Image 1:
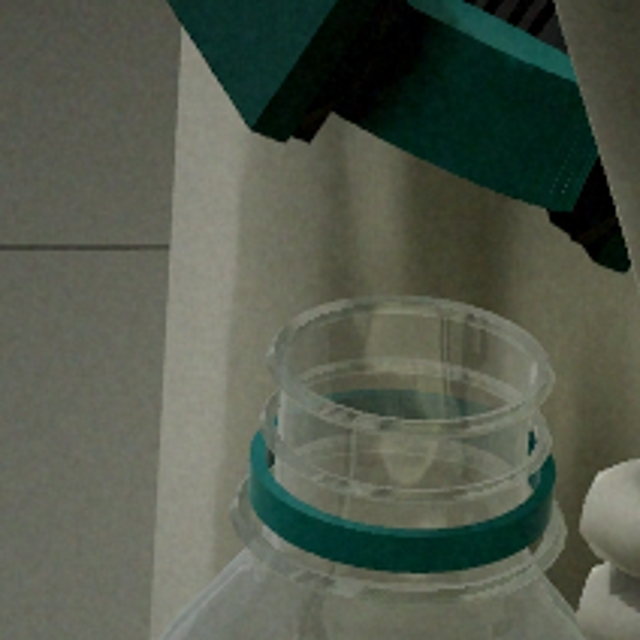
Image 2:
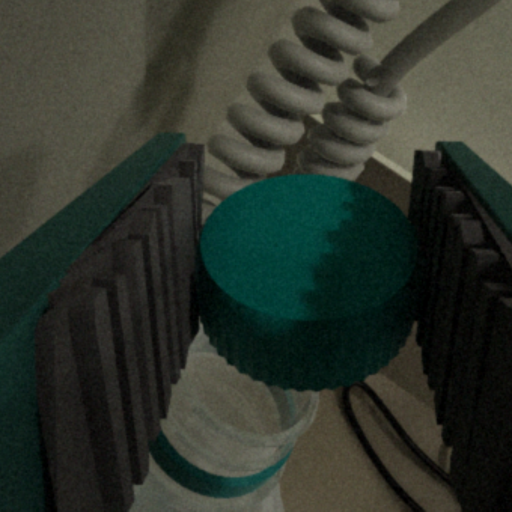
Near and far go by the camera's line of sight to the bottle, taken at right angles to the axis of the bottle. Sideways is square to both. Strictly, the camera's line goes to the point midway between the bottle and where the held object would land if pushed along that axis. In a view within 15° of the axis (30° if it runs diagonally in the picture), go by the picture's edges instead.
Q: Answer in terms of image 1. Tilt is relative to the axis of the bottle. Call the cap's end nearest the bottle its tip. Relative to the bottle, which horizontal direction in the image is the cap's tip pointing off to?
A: Left

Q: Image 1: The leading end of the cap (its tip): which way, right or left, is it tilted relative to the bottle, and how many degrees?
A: Left, 21°

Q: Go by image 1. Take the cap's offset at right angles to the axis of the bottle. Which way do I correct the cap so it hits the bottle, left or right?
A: right

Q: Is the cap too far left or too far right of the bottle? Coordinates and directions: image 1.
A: left

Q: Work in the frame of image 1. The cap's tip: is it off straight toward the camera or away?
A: Toward, by 17°.

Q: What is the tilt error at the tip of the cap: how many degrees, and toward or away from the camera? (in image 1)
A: 17° toward the camera

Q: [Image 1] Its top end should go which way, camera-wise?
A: Toward the camera.

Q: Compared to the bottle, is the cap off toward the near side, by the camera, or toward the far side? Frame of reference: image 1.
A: Toward the far side, 3.2 mm.

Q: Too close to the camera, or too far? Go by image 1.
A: Too far.
